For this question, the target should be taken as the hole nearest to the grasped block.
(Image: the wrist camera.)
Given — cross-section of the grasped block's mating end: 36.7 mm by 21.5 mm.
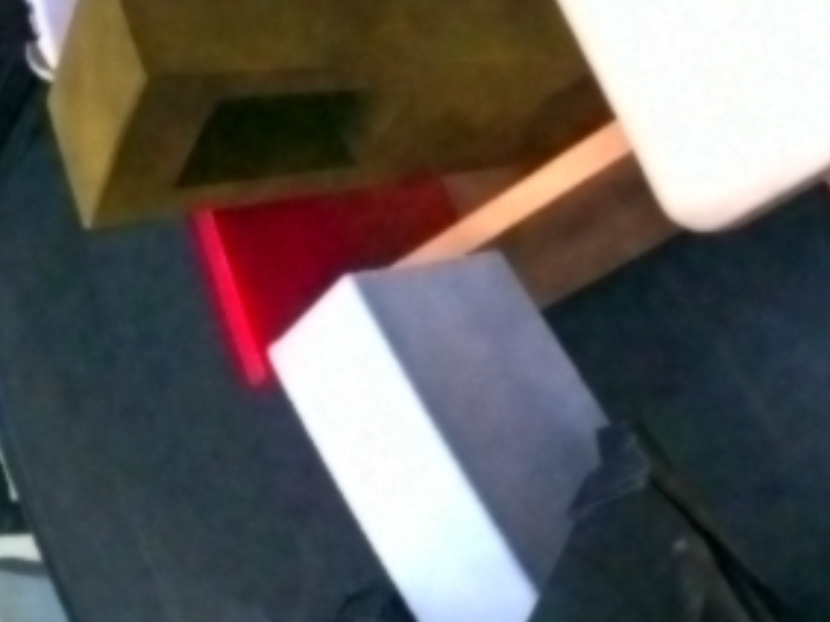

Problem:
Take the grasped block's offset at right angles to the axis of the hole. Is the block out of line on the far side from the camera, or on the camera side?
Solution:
On the camera side, 4.7 mm.
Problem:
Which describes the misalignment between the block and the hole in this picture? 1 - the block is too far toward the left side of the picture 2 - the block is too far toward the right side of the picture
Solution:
2
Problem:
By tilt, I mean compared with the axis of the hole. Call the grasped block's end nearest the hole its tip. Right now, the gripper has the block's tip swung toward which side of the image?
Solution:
Left
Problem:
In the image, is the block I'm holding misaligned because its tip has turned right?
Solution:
No
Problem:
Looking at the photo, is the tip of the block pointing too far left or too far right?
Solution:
It's pointing too far left.
